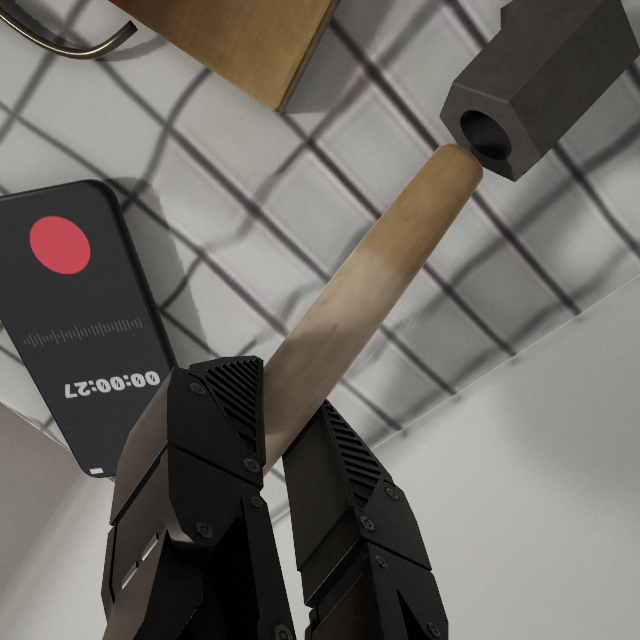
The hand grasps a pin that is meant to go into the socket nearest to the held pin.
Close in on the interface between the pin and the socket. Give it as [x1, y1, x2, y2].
[280, 40, 590, 350]
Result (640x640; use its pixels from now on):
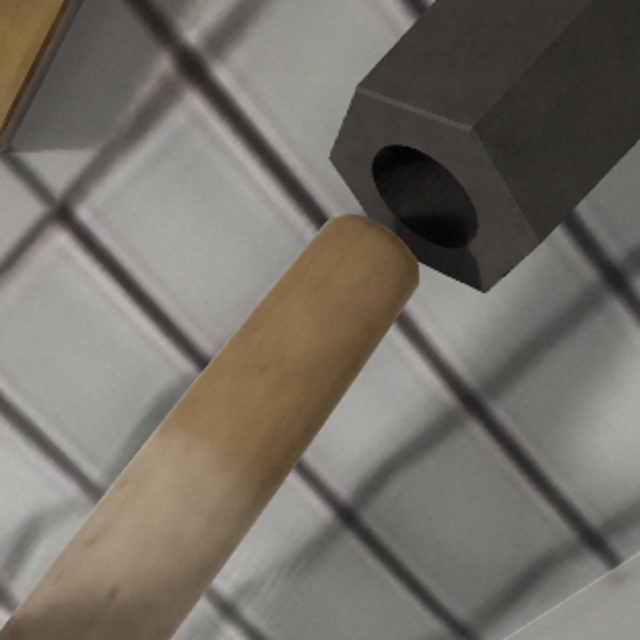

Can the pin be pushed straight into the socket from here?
Not yet. Tilt the pin's back end 6° left and 8° to the near side, pivoting on its leading end. Then slide it straight in.
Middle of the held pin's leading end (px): [384, 238]
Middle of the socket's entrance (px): [423, 198]
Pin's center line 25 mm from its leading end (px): [287, 366]
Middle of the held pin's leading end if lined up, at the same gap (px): [385, 239]
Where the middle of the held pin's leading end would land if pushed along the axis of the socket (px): [422, 197]
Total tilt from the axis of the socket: 10°
